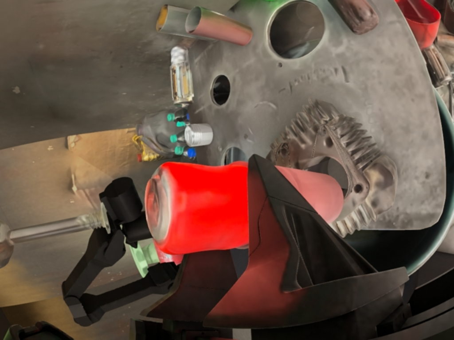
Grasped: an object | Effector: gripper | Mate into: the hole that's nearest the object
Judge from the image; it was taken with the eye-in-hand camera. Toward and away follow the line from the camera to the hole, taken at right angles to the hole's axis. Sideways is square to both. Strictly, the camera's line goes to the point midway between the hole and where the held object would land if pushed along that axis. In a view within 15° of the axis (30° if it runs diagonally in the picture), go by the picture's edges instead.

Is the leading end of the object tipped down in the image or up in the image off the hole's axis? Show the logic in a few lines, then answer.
Leading end at [319, 199]
50 mm back along its center line: [287, 202]
If it were straight, that would be at [289, 220]
The difference has a component of 16.4 px up in the image
At about 1.43 px/mm, that's 16.4 / 1.43 = 11.5 mm
Its tail end leans asin(11.5 / 50) = 13° that way, so its leading end points down in the image
Final answer: Down

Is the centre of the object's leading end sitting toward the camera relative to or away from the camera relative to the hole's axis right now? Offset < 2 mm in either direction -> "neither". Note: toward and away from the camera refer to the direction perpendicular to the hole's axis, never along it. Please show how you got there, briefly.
Leading end at [319, 199], hole at [323, 182]
Gap along the axis ≈ 8.0 mm
Pushed straight in, it lands at [323, 197]
Its miss has a component of 7.5 px away from the camera
Scale that way ≈ 0.96 px/mm
Offset = 7.5 / 0.96 = 7.8 mm
Final answer: Away
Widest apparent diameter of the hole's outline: 52 px
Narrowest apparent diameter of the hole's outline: 46 px
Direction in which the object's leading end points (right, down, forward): [0.80, 0.08, 0.60]
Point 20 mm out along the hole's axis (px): [313, 188]
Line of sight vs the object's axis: 27 deg
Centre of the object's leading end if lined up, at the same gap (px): [319, 184]
